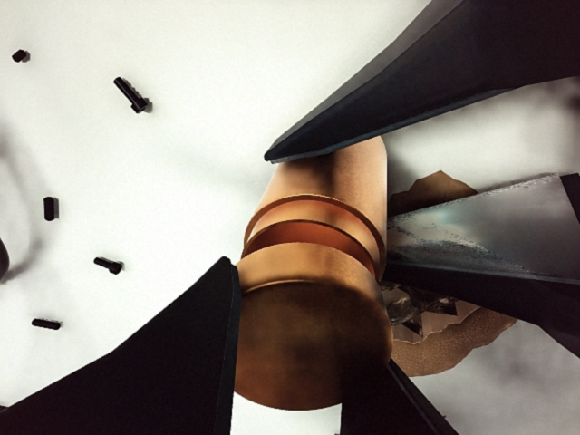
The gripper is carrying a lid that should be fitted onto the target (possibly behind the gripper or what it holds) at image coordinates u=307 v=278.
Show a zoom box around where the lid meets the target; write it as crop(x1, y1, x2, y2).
crop(170, 170, 430, 430)
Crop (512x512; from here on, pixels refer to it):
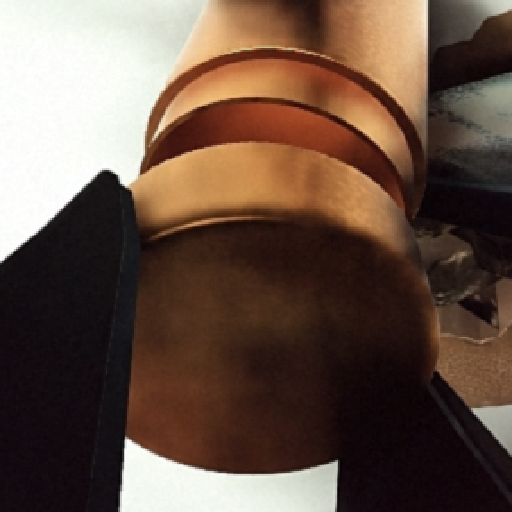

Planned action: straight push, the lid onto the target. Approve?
Not yet. Tilt the lid's tail end 10.0° left and 5.6° away from the camera, pivoting on its leading end. Then push it straight on.

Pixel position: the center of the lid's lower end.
x=252, y=281

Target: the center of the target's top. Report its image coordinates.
x=270, y=212

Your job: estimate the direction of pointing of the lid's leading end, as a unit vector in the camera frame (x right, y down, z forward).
[0.01, -0.49, 0.87]

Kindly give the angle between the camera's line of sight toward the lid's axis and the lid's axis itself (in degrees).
42.4

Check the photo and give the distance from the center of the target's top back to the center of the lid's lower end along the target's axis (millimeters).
10

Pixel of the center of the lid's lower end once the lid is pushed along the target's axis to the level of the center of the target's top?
x=268, y=214
